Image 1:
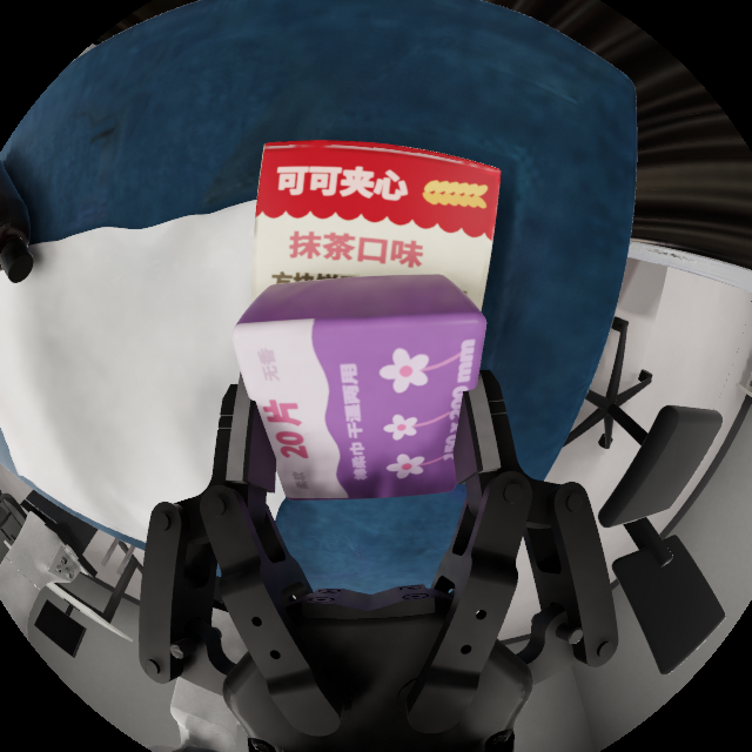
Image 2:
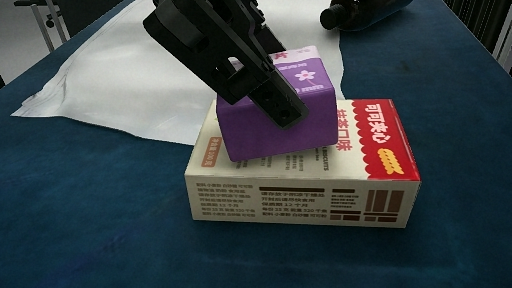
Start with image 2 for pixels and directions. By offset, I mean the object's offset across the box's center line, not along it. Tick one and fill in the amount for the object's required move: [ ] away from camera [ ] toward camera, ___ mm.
Toward camera, 1 mm

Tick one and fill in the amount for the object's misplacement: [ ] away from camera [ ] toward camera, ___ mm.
Away from camera, 1 mm

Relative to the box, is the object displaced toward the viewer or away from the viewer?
Away from the viewer

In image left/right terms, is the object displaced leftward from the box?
Yes

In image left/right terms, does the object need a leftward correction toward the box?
No

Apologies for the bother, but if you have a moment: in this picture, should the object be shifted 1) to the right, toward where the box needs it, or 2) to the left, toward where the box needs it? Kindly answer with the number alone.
1

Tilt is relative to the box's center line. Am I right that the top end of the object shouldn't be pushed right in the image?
No

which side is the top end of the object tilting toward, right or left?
left

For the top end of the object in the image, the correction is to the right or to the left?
right

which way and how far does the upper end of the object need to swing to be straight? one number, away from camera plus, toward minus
+2°

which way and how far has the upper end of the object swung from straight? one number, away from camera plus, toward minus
-2°

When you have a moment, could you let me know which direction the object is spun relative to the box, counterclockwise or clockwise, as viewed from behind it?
Counterclockwise
